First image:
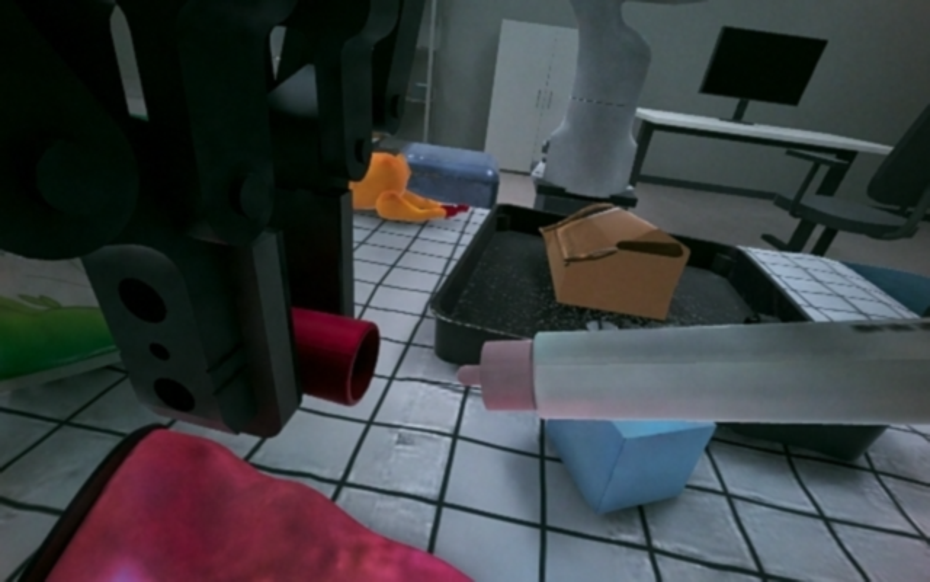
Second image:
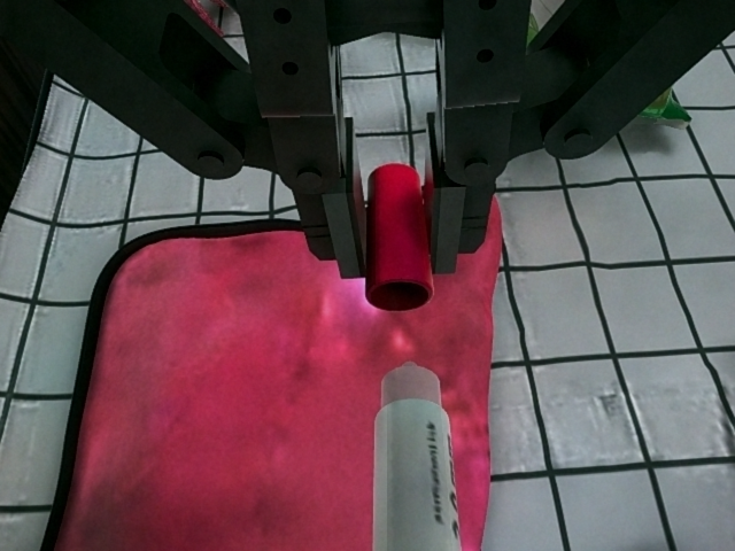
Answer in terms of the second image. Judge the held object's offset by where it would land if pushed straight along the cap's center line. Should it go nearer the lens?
No

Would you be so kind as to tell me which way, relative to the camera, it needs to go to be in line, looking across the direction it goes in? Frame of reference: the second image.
Away from the camera

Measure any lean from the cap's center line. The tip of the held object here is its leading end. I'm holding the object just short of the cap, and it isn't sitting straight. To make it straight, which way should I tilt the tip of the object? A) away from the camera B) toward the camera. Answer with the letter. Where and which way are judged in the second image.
B

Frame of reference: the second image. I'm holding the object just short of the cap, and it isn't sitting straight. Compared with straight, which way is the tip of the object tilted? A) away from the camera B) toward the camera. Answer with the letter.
A

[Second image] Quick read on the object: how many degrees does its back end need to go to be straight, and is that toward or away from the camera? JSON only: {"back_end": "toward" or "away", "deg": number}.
{"back_end": "away", "deg": 18}

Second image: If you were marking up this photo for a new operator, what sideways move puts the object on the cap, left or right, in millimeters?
Left, 1.5 mm

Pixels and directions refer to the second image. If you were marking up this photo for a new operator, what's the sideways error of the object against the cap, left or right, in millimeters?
Right, 1.5 mm
